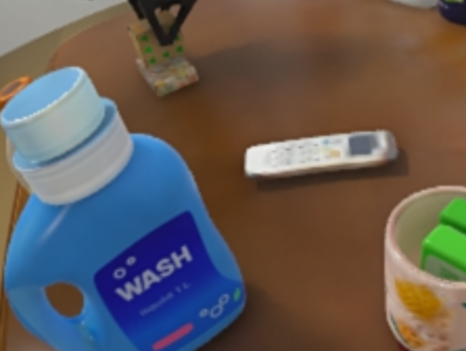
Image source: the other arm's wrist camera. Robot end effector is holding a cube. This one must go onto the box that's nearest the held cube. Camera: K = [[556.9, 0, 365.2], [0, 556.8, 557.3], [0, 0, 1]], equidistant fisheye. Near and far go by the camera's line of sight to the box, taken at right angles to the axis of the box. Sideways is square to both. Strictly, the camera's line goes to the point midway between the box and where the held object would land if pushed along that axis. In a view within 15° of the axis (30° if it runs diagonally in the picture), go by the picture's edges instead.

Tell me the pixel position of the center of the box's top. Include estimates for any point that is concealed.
(163,63)

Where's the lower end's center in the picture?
(163,54)

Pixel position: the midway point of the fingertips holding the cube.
(160,40)

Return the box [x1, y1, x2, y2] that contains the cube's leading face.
[139, 41, 188, 69]

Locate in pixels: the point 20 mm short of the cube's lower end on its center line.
(158,42)

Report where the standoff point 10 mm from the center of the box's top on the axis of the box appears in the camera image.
(161,57)

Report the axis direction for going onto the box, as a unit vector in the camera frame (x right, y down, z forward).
[0.04, 0.17, 0.98]

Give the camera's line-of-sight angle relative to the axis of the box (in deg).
64.8°

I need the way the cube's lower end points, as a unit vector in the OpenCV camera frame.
[0.05, 0.20, 0.98]

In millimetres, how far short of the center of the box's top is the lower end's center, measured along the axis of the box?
Hard to tell at this size: roughly 0 to 47 mm. A closer look would settle it.

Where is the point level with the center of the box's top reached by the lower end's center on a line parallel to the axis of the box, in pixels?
(164,58)

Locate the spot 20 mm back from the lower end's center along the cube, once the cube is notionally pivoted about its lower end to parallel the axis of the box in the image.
(158,43)

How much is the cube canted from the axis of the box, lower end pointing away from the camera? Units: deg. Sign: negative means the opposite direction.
-1.9

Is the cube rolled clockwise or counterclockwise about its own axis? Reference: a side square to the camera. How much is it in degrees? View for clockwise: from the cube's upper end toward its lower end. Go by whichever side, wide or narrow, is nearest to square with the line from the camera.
counterclockwise, 7.5°

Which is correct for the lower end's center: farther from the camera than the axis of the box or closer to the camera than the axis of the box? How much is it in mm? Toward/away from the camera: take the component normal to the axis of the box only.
Can't tell exactly from this view: somewhere between 3 mm farther and 32 mm farther. A closer look or another angle would help.

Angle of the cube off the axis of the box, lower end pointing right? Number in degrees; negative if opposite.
0.0

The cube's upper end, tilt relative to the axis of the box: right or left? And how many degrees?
0.0°
